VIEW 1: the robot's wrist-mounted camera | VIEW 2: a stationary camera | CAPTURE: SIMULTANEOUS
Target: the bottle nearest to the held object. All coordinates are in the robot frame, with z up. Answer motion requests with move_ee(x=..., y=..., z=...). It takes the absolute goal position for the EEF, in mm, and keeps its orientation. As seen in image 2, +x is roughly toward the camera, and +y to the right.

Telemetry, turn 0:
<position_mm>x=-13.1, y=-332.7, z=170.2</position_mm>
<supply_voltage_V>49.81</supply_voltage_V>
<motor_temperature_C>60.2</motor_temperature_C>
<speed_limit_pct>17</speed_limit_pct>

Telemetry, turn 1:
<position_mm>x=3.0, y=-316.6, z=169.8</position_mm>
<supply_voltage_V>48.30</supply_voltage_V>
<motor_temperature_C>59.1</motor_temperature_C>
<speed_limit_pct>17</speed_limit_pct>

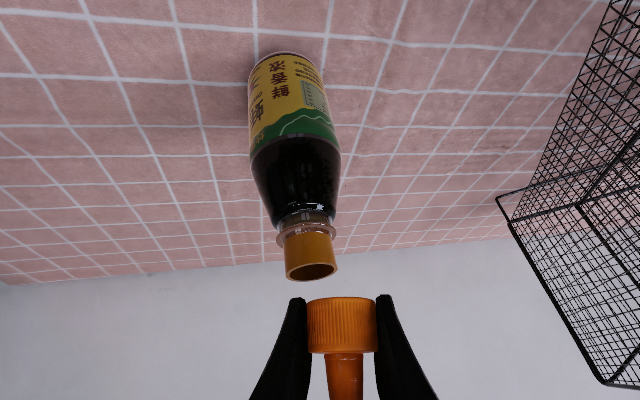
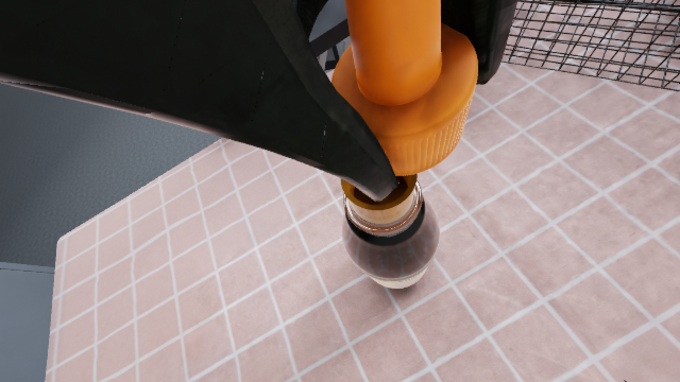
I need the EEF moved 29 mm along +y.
move_ee(x=3.0, y=-287.6, z=169.8)
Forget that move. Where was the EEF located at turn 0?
x=-13.1, y=-332.7, z=170.2
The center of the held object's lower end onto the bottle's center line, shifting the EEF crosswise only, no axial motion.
move_ee(x=8.4, y=-326.1, z=169.8)
